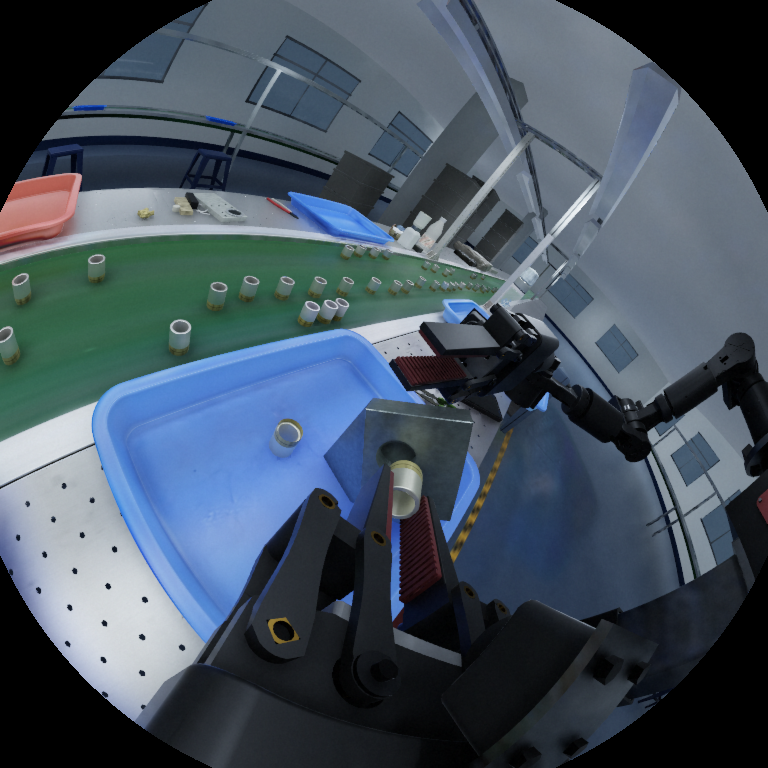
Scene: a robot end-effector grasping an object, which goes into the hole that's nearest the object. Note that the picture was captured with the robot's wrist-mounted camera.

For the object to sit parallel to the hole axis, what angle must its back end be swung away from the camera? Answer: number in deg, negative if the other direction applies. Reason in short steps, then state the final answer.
Leading end at [404, 475]
30 mm back along its center line: [398, 503]
If it were straight, that would be at [399, 503]
The difference has a component of 0.2 px farther from the camera
At about 1.41 px/mm, that's 0.2 / 1.41 = 0.1 mm
Its back end leans asin(0.1 / 30) = 0° that way
Answer: 0
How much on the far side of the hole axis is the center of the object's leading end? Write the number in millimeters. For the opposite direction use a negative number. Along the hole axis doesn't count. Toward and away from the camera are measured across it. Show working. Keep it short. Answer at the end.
Leading end at [404, 475], hole at [396, 458]
Gap along the axis ≈ 15.9 mm
Pushed straight in, it lands at [406, 463]
Its miss has a component of 2.7 px farther from the camera
Scale that way ≈ 1.26 px/mm
Offset = 2.7 / 1.26 = 2.1 mm
Answer: 2.1
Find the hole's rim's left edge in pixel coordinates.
[376, 454]
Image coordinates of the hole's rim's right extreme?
[416, 463]
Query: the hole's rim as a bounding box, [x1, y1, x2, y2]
[376, 440, 416, 476]
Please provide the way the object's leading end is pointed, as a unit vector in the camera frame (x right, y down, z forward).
[0.17, -0.24, 0.96]
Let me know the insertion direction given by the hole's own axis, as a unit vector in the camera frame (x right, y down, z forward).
[0.16, -0.23, 0.96]
